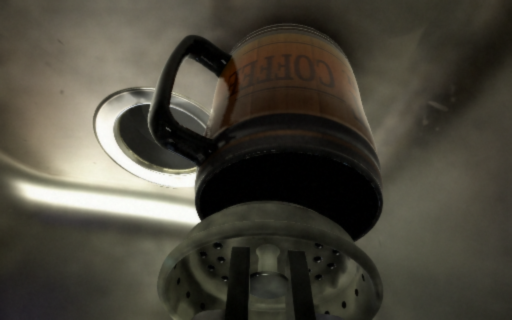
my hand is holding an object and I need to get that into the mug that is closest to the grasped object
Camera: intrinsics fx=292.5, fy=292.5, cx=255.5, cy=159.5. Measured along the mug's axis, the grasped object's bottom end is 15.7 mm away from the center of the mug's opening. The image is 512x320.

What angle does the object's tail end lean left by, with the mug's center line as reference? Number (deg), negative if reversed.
-1
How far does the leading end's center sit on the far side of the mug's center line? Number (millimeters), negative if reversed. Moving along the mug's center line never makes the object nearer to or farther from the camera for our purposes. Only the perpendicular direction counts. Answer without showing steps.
4.2
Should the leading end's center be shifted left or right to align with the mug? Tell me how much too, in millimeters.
Right, 8.3 mm
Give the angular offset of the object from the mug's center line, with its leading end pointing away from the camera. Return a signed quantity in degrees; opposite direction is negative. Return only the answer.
10
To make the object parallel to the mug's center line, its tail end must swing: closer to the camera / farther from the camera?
Farther
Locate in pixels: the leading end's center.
(268, 251)
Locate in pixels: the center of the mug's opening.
(287, 215)
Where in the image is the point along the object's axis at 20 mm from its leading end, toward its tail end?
(267, 295)
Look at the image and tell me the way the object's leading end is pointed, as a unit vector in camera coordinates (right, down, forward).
[0.05, -0.59, 0.81]
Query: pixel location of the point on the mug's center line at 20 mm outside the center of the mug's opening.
(288, 256)
